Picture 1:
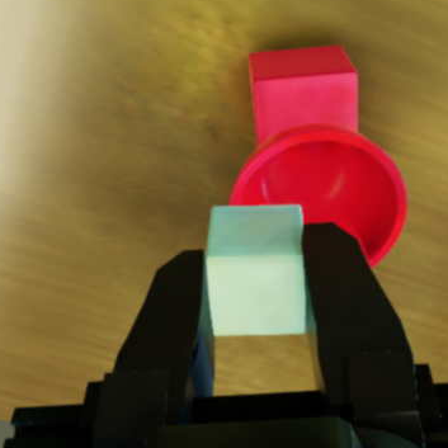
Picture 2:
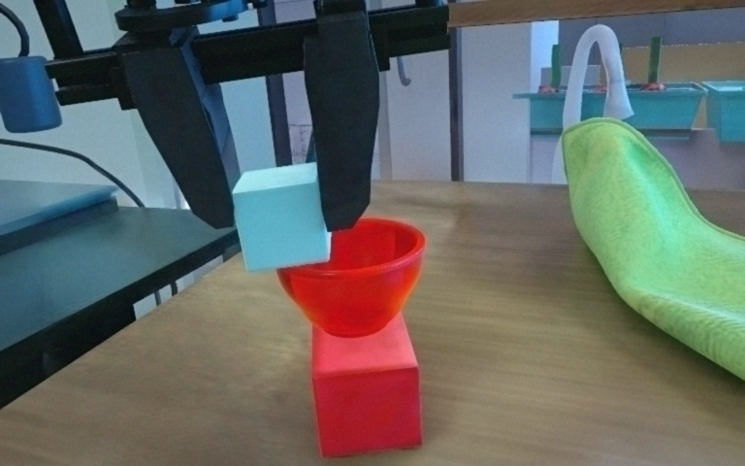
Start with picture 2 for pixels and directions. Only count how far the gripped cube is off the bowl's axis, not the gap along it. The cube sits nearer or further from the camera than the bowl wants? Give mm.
Nearer, 5.8 mm.
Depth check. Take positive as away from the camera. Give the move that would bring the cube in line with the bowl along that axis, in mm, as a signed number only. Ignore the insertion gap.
+5.8
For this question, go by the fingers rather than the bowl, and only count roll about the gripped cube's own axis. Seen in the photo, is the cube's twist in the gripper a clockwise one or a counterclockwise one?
It's a clockwise twist.
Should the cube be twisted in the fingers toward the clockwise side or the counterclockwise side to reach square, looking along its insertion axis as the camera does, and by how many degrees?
the counterclockwise side, 3 degrees
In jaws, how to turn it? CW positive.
-3°
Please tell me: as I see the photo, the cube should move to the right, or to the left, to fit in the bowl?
To the right
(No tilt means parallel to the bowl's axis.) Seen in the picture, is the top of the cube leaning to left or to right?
left
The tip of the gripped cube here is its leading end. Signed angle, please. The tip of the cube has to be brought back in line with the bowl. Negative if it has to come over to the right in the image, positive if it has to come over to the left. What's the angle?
3°
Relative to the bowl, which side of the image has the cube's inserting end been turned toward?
Right
